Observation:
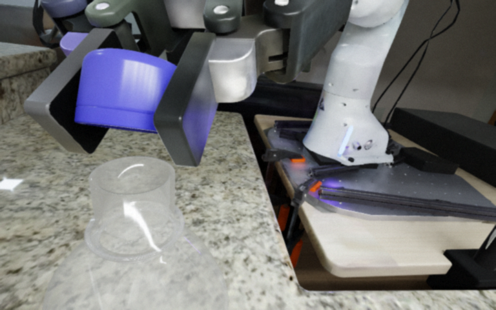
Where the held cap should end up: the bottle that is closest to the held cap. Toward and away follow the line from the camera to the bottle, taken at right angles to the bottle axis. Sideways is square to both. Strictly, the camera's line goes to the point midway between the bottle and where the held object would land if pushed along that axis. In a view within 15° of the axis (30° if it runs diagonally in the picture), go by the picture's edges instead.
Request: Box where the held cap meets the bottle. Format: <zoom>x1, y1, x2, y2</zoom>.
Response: <zoom>0, 50, 220, 270</zoom>
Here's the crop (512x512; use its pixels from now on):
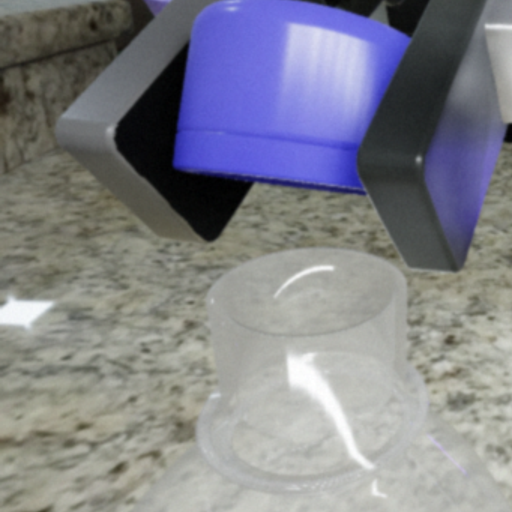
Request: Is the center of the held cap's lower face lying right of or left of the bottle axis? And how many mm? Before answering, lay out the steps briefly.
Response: Lower end at (310, 186), bottle at (312, 288)
Gap along the axis ≈ 14.5 mm
Pushed straight on, it lands at (316, 282)
Its miss has a component of 4.3 px right
Scale that way ≈ 7.85 px/mm
Offset = 4.3 / 7.85 = 0.5 mm
=> right, 0.5 mm
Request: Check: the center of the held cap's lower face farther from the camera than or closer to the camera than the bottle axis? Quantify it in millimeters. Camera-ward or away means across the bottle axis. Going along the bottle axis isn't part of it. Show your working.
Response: Lower end at (310, 186), bottle at (312, 288)
Gap along the axis ≈ 14.5 mm
Pushed straight on, it lands at (316, 282)
Its miss has a component of 6.0 px farther from the camera
Scale that way ≈ 3.66 px/mm
Offset = 6.0 / 3.66 = 1.6 mm
=> farther, 1.6 mm
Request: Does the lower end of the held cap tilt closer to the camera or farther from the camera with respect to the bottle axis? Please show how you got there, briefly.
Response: If it were straight, the held cap would be seen about 68° from end-on
It's seen about 92° from end-on
Its upper end leans 92 - 68 = 24° farther from the camera, so its lower end points closer to the camera
=> closer
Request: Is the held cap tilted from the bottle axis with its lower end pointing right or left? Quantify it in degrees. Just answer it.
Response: left, 9 degrees
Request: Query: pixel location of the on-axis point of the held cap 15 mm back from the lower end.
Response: (322, 71)
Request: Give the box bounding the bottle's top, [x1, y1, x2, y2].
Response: [206, 246, 407, 343]
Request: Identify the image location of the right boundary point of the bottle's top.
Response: (407, 281)
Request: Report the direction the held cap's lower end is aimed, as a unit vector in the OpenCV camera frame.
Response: [-0.11, 0.99, 0.01]
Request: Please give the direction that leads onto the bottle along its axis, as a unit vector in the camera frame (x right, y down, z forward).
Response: [-0.14, 0.89, 0.44]
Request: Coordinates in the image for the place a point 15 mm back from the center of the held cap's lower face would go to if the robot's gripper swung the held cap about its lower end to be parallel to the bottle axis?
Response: (303, 69)
